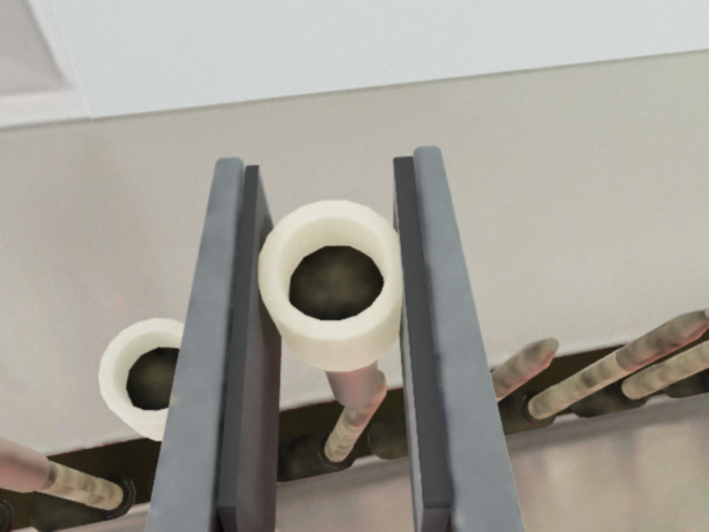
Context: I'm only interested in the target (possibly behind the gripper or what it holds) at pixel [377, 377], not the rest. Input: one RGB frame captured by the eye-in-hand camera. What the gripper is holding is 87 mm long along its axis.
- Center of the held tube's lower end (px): (354, 384)
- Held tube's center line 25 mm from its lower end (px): (350, 363)
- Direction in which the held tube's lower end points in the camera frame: [0.04, 0.36, 0.93]
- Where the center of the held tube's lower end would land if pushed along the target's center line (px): (352, 389)
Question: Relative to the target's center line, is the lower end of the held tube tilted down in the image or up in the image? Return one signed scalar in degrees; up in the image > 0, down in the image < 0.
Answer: 2
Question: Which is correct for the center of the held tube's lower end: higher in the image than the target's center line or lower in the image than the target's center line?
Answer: Lower
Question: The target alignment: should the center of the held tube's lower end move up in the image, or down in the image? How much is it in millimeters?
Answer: 3.4 mm up
